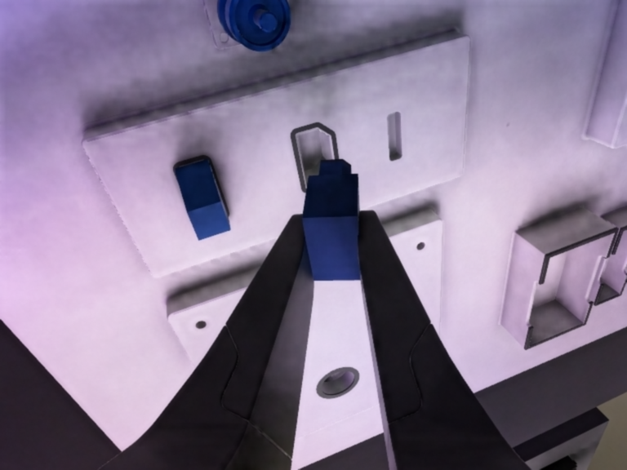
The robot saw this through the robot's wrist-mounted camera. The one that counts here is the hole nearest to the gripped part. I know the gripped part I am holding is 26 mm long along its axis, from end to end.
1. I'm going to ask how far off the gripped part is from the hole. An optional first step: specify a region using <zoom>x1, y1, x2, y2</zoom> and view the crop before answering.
<zoom>250, 90, 480, 320</zoom>
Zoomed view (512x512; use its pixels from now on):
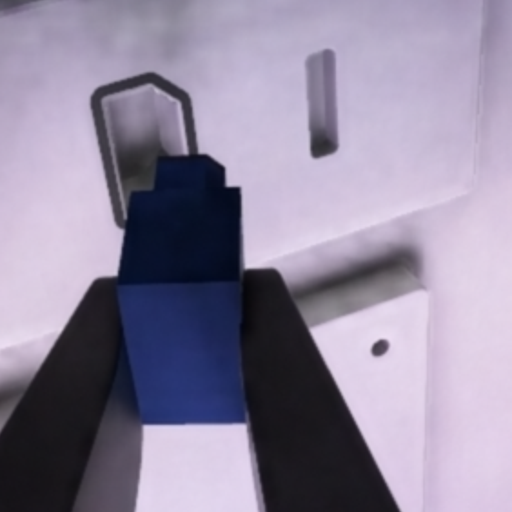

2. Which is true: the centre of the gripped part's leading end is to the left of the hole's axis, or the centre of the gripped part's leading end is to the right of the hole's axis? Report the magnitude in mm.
left, 1 mm

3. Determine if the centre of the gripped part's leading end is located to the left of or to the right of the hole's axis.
left

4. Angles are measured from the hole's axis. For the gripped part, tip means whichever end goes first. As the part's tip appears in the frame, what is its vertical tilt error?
Tip tilted up

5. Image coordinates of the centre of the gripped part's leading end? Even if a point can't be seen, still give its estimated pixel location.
(195, 210)

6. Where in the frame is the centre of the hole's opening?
(150, 152)

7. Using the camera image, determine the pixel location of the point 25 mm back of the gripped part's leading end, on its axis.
(186, 352)

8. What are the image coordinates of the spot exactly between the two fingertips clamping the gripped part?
(179, 300)

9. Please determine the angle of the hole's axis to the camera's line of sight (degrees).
30 degrees

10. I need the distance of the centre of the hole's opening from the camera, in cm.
13.4 cm

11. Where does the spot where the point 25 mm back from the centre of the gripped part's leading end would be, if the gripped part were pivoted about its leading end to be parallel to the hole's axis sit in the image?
(282, 315)

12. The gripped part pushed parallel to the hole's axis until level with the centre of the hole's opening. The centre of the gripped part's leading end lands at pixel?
(146, 151)
